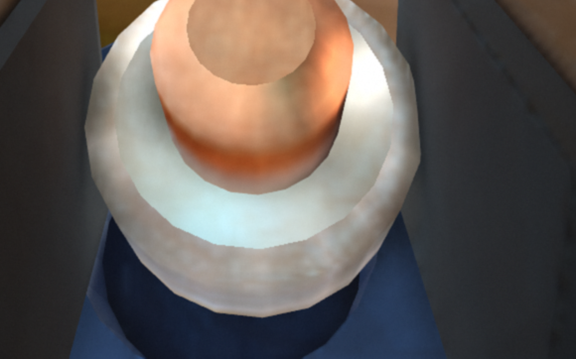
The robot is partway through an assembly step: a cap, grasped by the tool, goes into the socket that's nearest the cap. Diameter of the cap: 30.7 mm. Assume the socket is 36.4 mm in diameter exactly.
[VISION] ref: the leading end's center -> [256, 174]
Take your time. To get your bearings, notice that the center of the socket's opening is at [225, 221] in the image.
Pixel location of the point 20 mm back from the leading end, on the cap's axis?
[254, 107]
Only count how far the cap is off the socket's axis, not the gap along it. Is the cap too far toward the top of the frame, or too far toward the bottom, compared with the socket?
Too far toward the top
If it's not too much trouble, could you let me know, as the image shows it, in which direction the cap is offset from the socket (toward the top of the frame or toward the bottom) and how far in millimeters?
Toward the top of the frame, 2.9 mm
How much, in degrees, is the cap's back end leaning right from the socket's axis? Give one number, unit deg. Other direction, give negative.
0
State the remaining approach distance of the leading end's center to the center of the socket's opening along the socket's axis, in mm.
Unclear from nearly end-on: roughly 7 to 19 mm. A side view would settle it.
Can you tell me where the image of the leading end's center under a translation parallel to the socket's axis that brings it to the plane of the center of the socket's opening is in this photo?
[257, 197]
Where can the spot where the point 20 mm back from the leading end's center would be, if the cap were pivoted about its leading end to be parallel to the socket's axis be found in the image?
[254, 111]
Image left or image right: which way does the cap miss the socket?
Image right
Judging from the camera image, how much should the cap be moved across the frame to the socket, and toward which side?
3.7 mm toward the left
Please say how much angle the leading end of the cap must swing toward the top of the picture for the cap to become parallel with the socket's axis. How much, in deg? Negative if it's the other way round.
1
